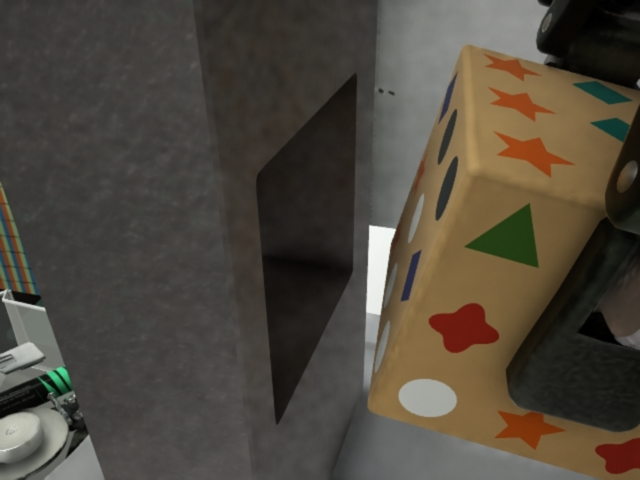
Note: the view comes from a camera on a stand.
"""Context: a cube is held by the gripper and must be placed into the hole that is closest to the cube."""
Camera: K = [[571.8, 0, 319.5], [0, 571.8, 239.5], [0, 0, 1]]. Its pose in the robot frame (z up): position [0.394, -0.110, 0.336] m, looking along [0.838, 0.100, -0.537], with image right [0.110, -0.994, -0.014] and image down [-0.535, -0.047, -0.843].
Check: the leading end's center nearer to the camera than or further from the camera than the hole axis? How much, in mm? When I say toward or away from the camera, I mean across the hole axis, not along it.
Nearer, 2.5 mm

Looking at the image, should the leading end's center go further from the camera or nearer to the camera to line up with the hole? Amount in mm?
Further, 2.5 mm

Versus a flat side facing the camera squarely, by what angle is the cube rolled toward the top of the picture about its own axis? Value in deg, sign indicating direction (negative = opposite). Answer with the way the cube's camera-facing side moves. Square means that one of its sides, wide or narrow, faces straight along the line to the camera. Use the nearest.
-32

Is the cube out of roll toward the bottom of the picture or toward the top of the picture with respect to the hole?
Down

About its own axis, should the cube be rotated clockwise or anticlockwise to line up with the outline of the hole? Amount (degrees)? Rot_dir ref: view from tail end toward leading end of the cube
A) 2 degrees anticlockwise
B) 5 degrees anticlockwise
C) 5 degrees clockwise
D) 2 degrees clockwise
D

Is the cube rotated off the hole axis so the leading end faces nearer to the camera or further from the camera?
Nearer

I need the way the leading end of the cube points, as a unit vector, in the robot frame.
[0.06, 0.97, 0.23]

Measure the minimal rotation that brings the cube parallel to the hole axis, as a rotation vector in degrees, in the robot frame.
[-13, 3, -9]

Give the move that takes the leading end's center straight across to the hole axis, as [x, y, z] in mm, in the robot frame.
[-1.9, 0.4, -7.8]

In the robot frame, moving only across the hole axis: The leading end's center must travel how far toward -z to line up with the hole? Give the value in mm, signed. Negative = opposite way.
7.8

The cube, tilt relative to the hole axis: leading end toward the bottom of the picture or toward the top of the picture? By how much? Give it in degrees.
Up, 7 degrees

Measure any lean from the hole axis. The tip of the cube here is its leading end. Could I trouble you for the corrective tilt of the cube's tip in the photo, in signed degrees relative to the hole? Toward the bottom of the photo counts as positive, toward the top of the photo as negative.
+7°
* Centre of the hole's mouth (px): [319, 238]
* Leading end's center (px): [415, 218]
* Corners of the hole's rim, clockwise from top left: [357, 70], [352, 272], [276, 428], [255, 175]
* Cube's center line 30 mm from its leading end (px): [556, 258]
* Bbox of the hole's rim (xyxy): [255, 70, 357, 428]
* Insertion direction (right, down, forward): [-0.95, -0.16, 0.28]
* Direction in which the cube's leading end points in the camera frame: [-0.96, -0.27, 0.03]
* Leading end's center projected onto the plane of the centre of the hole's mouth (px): [321, 204]
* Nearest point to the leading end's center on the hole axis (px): [411, 254]
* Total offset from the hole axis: 8.0 mm
